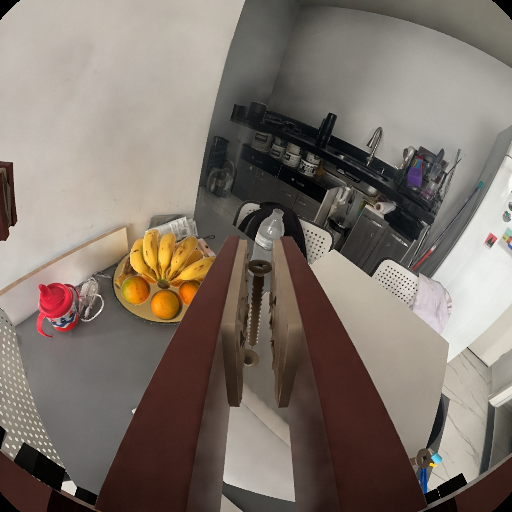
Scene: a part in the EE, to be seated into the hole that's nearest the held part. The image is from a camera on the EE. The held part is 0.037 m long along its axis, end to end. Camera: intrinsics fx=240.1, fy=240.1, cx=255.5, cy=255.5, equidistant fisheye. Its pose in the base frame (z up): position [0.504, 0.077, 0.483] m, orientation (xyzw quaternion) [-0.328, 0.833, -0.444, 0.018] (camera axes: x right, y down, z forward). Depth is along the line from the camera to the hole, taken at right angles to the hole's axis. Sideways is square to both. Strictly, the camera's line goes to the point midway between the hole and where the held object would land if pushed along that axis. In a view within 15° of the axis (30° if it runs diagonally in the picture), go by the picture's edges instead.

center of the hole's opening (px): (249, 358)
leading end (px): (251, 350)
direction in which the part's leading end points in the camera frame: [-0.07, 0.89, 0.46]
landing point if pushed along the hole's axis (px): (250, 352)
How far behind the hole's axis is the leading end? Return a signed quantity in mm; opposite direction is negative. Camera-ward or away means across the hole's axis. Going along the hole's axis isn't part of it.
2
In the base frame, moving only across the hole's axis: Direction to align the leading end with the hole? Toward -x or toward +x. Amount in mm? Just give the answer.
-x, 1 mm
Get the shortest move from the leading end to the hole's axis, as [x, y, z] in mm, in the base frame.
[-1.0, 2.2, 0.0]
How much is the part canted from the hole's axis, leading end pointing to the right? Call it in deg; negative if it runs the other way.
14
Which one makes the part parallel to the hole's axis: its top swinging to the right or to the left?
right
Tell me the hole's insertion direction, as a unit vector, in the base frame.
[0.00, 0.00, -1.00]
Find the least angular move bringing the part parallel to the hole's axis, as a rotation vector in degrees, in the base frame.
[-3, -15, 0]
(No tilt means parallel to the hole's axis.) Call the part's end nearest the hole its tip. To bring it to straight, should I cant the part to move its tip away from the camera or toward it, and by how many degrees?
Tip away from the camera, 6°
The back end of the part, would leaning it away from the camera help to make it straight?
No
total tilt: 16°
